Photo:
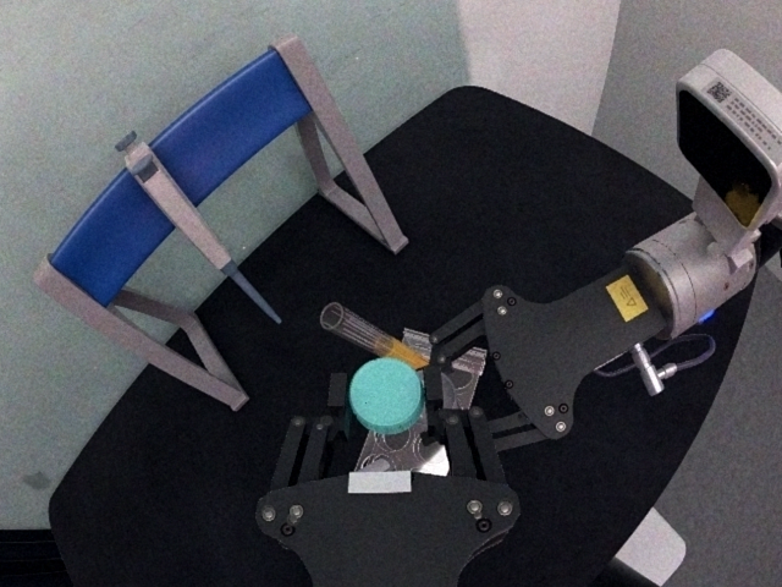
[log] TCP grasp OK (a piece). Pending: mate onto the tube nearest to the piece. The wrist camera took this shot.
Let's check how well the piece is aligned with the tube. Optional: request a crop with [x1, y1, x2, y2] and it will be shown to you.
[310, 290, 500, 480]
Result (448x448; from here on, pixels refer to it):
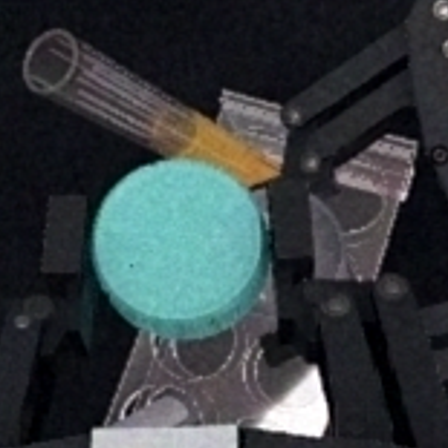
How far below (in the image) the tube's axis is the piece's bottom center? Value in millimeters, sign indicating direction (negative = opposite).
0.9
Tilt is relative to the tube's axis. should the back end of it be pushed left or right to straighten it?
left
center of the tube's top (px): [276, 253]
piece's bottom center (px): [184, 256]
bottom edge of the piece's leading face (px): [183, 340]
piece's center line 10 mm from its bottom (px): [179, 243]
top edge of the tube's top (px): [275, 186]
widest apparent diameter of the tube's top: 138 px
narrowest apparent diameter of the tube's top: 133 px
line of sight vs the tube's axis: 9.5°
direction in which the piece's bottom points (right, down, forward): [0.08, 0.52, 0.85]
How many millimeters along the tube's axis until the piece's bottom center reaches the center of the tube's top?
Unclear from nearly end-on: probably 0 to 13 mm. A side view would settle it.
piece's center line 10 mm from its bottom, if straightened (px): [173, 249]
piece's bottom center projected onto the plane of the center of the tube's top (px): [190, 260]
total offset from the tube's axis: 17.9 mm
